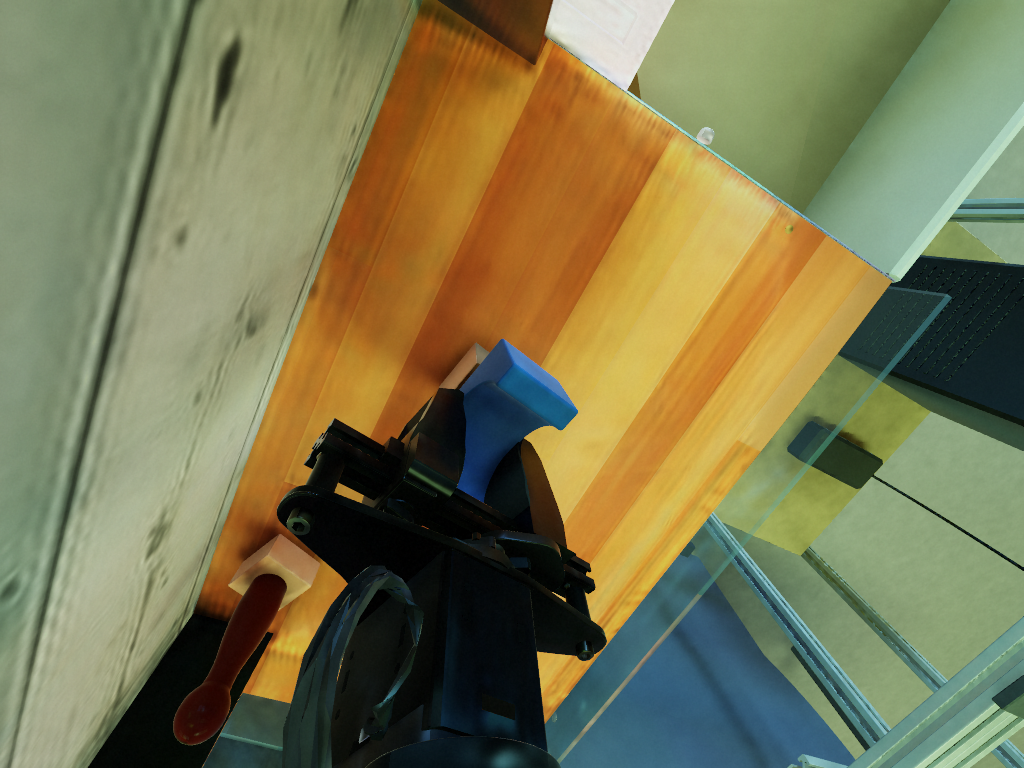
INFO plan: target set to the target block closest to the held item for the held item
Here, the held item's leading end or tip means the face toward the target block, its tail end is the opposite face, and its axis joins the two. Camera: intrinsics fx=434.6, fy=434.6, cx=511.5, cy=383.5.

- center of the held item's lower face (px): [482, 416]
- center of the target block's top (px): [481, 407]
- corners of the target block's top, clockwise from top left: [476, 361], [530, 401], [486, 449], [433, 413]
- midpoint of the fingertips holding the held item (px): [472, 436]
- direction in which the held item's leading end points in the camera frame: [-0.17, -0.38, 0.91]
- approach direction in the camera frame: [-0.09, -0.37, 0.93]
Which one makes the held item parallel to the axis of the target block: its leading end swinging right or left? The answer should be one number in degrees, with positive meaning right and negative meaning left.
5
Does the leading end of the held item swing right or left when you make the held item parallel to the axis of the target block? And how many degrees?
5 degrees right
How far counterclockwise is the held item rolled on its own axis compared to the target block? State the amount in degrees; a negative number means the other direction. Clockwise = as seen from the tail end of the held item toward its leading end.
0
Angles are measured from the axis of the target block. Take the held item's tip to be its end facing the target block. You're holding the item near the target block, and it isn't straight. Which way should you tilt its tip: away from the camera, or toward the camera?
away
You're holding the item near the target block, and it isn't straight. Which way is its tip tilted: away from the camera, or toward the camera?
toward
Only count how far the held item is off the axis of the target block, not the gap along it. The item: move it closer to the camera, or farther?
Farther
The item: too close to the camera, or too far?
Too close
